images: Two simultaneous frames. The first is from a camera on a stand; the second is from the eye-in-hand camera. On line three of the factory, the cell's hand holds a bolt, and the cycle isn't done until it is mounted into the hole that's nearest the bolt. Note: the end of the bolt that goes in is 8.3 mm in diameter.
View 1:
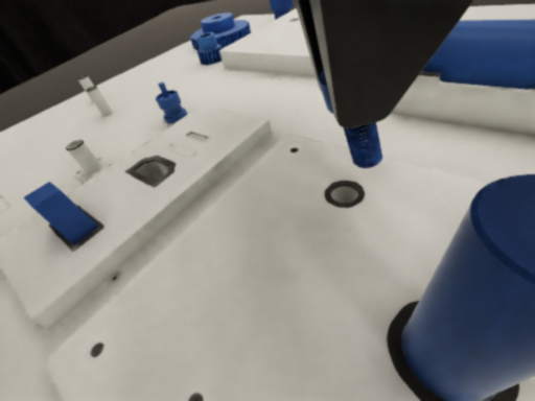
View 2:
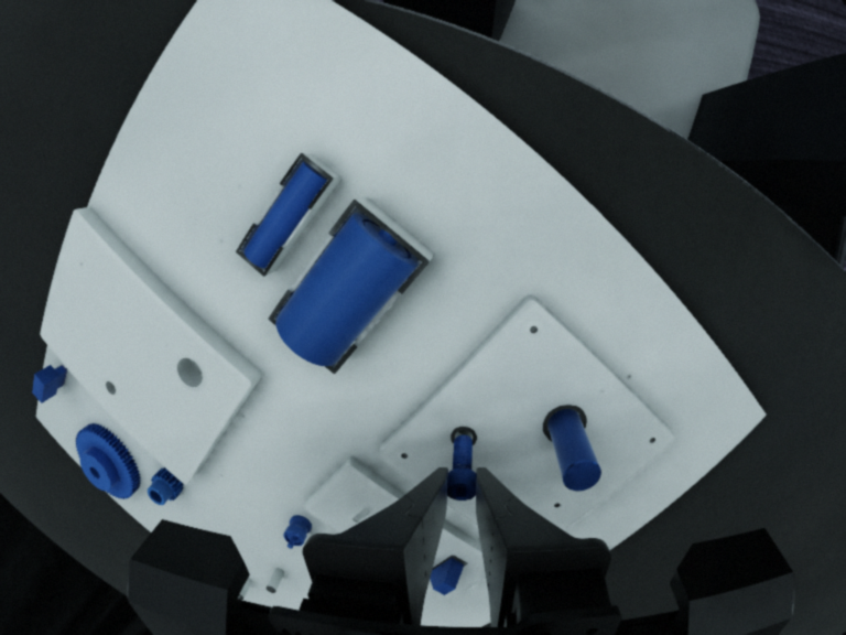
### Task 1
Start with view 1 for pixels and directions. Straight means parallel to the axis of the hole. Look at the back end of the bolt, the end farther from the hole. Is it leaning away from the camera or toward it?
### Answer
Toward it
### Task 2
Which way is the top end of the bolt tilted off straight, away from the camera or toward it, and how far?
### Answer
Toward the camera, 6 degrees
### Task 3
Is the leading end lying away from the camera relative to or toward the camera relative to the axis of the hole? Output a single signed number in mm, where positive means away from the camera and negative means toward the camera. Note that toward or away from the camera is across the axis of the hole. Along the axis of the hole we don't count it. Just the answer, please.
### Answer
+2.2
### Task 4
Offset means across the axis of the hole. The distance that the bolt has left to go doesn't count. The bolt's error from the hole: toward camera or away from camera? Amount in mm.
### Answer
Away from camera, 2.2 mm.
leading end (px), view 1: [367, 158]
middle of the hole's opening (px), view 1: [344, 193]
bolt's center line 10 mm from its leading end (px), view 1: [361, 132]
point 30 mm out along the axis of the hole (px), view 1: [346, 109]
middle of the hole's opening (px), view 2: [463, 437]
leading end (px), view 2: [463, 440]
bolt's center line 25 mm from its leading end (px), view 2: [462, 485]
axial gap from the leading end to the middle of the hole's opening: 12.7 mm
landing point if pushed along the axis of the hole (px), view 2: [463, 426]
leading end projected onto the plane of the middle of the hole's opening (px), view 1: [364, 189]
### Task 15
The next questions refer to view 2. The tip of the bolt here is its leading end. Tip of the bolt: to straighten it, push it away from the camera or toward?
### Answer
Away
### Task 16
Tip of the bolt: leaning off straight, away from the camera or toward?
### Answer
Toward
